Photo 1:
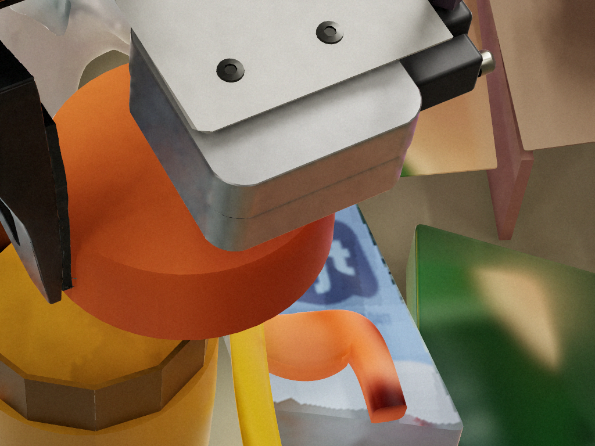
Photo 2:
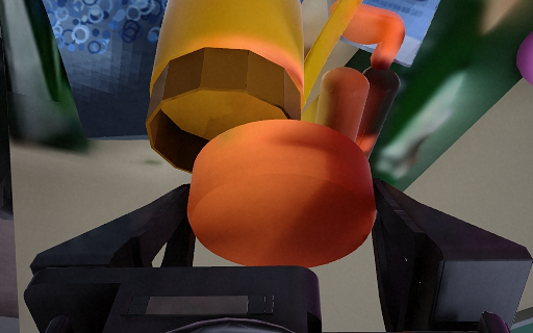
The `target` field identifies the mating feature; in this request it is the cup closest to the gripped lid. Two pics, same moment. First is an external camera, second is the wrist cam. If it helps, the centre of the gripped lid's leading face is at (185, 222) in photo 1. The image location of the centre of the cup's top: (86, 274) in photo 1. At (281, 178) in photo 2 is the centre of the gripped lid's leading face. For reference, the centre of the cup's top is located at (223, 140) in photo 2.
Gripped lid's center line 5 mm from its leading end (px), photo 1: (185, 209)
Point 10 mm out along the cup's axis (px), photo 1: (85, 252)
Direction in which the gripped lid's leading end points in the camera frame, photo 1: [-0.04, 0.62, 0.78]
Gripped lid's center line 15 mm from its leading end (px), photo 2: (281, 210)
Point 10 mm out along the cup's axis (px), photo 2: (221, 160)
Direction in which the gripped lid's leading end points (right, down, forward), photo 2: [0.02, -0.78, 0.63]
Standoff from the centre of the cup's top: 1.52 cm
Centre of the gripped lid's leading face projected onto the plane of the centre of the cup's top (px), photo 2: (281, 148)
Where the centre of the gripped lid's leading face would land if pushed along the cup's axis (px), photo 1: (184, 256)
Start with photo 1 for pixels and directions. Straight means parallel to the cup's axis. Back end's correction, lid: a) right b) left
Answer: a
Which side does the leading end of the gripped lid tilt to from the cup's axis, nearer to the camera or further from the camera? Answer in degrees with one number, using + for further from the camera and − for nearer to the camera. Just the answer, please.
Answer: -5
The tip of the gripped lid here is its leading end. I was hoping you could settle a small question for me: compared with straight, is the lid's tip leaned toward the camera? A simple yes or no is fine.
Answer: Yes
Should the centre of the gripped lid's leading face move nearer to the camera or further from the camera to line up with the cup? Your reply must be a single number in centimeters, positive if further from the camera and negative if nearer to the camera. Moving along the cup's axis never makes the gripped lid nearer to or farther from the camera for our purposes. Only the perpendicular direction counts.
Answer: -0.53
